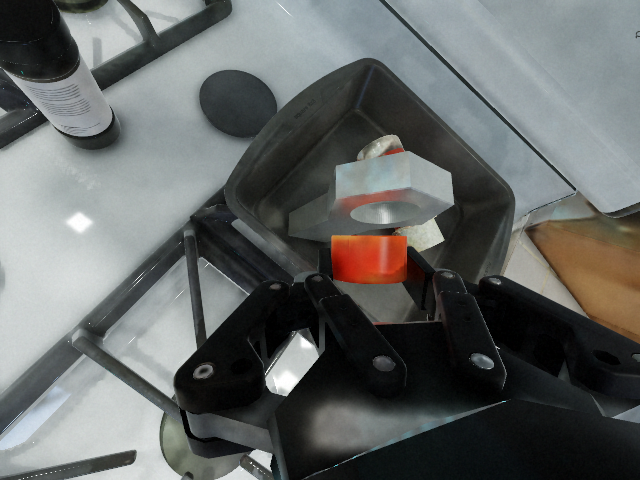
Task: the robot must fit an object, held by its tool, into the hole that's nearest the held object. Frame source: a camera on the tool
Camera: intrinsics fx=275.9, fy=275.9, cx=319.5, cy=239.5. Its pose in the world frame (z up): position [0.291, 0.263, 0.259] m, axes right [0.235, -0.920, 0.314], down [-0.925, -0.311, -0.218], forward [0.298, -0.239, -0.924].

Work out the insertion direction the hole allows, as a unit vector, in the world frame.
[0.97, 0.23, 0.00]
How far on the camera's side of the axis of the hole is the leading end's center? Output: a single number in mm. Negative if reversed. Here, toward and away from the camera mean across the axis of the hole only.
+15.4
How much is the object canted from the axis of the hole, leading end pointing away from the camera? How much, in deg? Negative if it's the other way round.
-14
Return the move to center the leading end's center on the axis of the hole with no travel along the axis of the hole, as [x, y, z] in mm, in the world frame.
[3.8, -16.0, -8.3]
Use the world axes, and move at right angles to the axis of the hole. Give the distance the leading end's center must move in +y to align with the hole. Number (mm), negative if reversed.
-16.0
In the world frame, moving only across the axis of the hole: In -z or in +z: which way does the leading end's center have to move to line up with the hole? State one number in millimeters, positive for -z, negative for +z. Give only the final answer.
+8.3
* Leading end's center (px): [368, 235]
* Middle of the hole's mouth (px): [384, 213]
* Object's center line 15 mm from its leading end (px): [368, 261]
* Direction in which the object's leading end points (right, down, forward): [0.01, -1.00, -0.02]
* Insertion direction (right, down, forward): [0.02, -0.97, 0.23]
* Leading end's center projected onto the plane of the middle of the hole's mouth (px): [367, 206]
